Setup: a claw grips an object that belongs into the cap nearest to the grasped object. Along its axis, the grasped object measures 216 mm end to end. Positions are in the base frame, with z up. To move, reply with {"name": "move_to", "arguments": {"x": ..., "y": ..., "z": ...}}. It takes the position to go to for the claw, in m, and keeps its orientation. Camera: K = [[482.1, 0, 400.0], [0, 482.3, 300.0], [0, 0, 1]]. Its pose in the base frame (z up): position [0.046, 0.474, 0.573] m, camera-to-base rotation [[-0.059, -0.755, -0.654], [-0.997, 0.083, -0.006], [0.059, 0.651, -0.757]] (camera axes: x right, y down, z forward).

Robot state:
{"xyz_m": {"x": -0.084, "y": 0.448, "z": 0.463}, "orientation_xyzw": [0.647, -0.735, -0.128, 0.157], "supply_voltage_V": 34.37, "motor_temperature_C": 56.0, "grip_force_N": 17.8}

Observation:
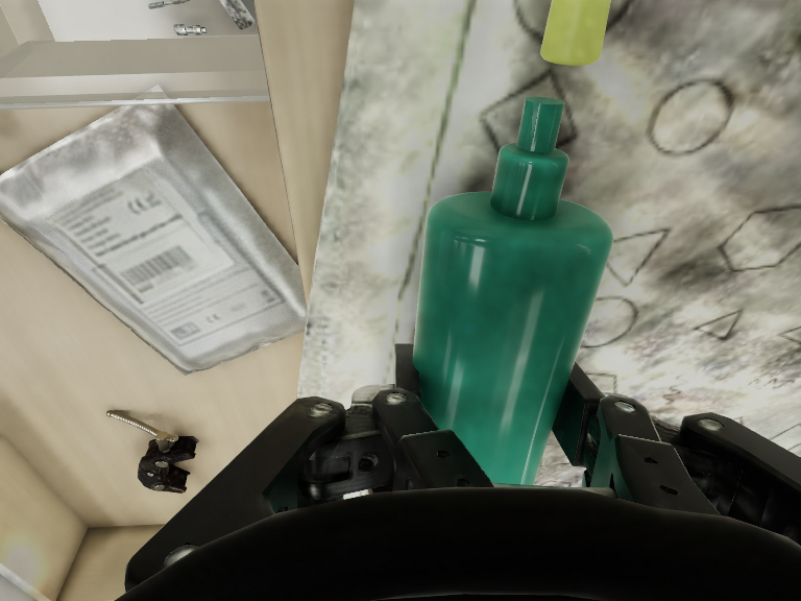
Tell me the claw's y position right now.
0.448
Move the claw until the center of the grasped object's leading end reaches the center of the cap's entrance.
{"name": "move_to", "arguments": {"x": -0.075, "y": 0.445, "z": 0.464}}
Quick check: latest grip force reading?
17.8 N
